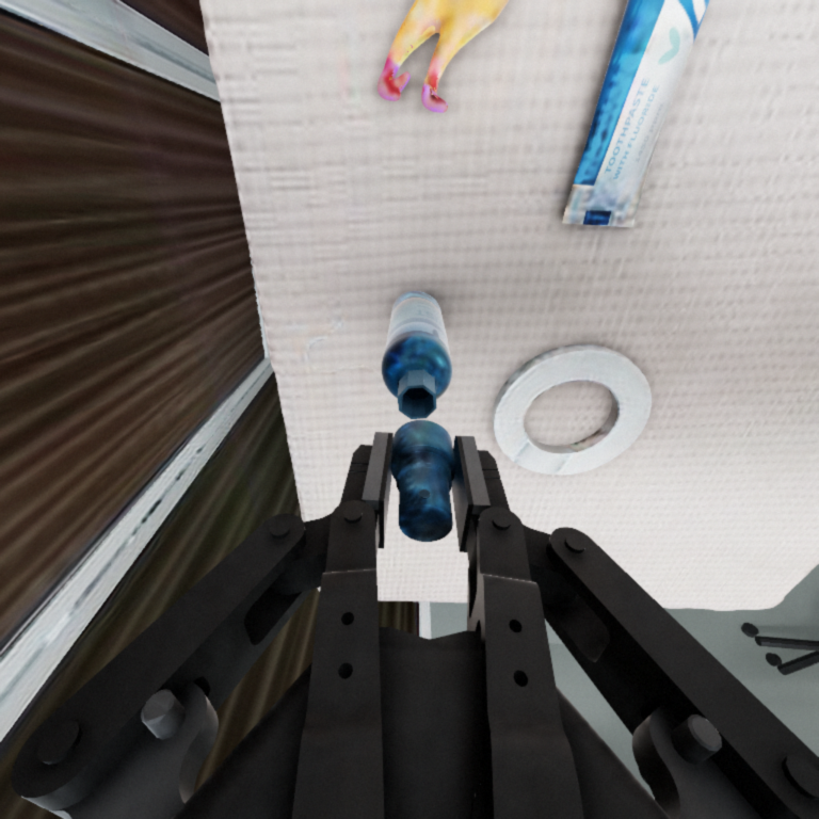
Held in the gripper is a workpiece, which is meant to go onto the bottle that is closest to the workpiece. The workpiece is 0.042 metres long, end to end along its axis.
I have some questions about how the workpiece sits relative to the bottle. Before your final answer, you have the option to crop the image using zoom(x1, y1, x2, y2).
zoom(330, 350, 530, 550)
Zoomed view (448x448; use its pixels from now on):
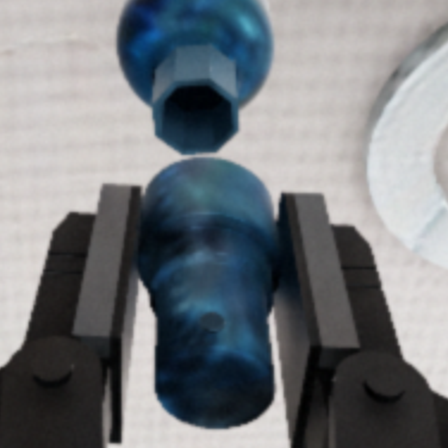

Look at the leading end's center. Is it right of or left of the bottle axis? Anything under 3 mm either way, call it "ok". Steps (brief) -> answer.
Leading end at (207, 208), bottle at (195, 118)
Gap along the axis ≈ 23.9 mm
Pushed straight on, it lands at (206, 140)
Its miss has a component of 10.4 px right
Scale that way ≈ 4.8 px/mm
Offset = 10.4 / 4.8 = 2.2 mm
Answer: ok

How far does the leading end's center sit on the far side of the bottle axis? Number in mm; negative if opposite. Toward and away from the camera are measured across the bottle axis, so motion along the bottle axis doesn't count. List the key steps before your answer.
Leading end at (207, 208), bottle at (195, 118)
Gap along the axis ≈ 23.9 mm
Pushed straight on, it lands at (206, 140)
Its miss has a component of 21.2 px away from the camera
Scale that way ≈ 4.11 px/mm
Offset = 21.2 / 4.11 = 5.2 mm
Answer: +5.2
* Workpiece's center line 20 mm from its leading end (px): (207, 283)
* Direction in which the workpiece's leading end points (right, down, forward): [0.03, -0.54, 0.84]
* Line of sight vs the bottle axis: 30 degrees
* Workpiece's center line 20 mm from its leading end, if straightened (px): (209, 281)
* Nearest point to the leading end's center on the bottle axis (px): (195, 185)
